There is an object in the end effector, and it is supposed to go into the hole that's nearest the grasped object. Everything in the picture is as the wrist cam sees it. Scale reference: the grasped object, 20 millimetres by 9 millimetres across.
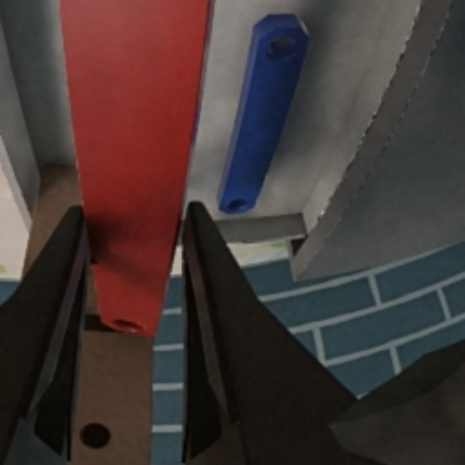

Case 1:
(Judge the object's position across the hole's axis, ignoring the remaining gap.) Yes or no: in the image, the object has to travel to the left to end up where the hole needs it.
Yes
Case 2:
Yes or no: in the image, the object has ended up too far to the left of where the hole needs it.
No
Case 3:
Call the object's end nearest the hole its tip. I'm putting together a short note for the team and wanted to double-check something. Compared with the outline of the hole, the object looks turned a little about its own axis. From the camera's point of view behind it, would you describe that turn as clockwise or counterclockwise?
Clockwise
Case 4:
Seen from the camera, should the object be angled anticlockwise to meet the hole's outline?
Yes
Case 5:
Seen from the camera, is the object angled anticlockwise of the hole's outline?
No
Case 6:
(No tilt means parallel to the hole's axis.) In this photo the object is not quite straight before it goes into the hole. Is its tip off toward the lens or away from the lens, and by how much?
Toward the lens, 2°
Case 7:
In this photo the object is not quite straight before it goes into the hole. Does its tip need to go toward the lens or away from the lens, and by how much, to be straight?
Away from the lens, 2°
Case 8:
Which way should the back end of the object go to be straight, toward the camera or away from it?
Toward the camera, by 2°.
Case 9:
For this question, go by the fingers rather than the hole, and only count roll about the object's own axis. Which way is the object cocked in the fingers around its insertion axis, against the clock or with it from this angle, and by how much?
With the clock, 15°
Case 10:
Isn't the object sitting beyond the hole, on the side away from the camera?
No
